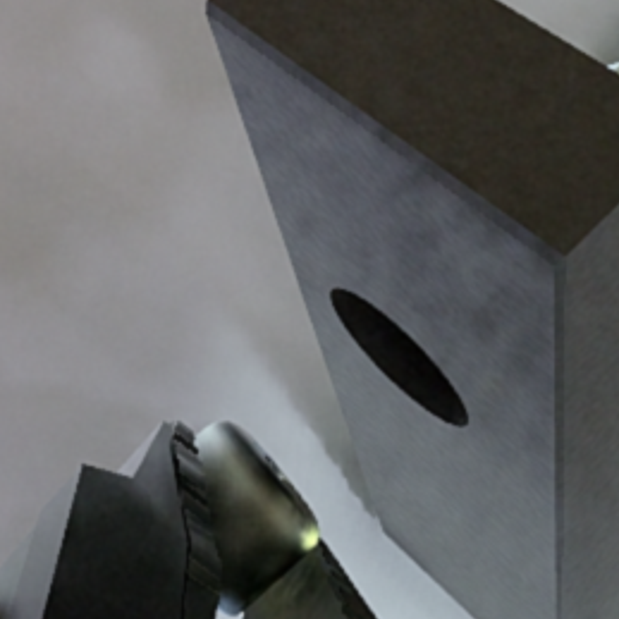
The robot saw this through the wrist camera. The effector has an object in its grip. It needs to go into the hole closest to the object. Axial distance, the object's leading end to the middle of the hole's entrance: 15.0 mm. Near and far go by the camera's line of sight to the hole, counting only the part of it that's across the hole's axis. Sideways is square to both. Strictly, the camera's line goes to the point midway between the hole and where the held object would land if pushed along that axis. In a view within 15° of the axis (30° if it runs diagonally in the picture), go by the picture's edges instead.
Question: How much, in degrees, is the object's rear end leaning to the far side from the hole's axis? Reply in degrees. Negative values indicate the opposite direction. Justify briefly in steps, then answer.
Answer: If it were straight, the object would be seen about 83° from end-on
It's seen about 94° from end-on
Its rear end leans 94 - 83 = 11° to the far side, so its leading end points to the near side
Final answer: +11
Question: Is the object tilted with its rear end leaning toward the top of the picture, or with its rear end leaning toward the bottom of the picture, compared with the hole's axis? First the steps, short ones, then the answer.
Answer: Leading end at [278, 471]
10 mm back along its center line: [196, 540]
If it were straight, that would be at [200, 547]
The difference has a component of 7.8 px toward the top of the picture
At about 11.15 px/mm, that's 7.8 / 11.15 = 0.7 mm
Its rear end leans asin(0.7 / 10) = 4° that way, so its leading end points toward the bottom of the picture
Final answer: Up
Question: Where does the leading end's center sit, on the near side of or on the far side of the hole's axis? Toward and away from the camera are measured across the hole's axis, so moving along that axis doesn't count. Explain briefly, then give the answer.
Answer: Leading end at [278, 471], hole at [397, 357]
Gap along the axis ≈ 15.0 mm
Pushed straight in, it lands at [390, 361]
Its miss has a component of 7.7 px to the far side
Scale that way ≈ 2.51 px/mm
Offset = 7.7 / 2.51 = 3.1 mm
Final answer: Far side
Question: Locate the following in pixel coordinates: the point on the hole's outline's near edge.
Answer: [414, 340]
